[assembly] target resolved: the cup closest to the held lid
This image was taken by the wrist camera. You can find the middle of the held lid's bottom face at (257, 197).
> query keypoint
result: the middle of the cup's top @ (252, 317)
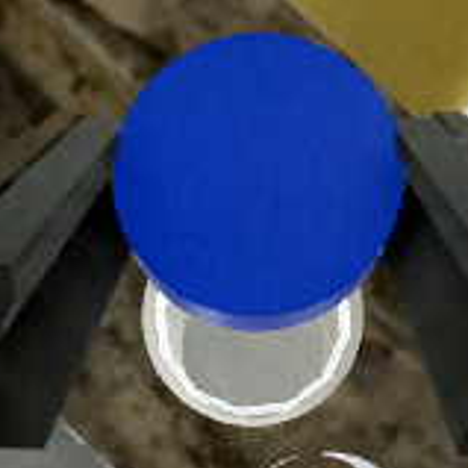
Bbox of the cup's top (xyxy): [156, 220, 349, 413]
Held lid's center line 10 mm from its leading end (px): (257, 171)
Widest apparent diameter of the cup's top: 198 px
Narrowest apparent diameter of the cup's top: 193 px
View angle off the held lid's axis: 23°
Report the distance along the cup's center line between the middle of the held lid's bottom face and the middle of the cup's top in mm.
Unclear when looking along the axis: probably 18 to 33 mm. A side view would settle it.
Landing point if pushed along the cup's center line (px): (255, 236)
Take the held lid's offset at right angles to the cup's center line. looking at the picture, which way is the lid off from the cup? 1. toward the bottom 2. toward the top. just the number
2
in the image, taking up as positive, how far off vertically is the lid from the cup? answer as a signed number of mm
+16 mm
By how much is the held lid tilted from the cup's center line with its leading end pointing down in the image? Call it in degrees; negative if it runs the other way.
4
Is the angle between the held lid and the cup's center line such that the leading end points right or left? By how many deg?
Right, 1°
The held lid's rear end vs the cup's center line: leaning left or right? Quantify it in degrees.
Left, 1°
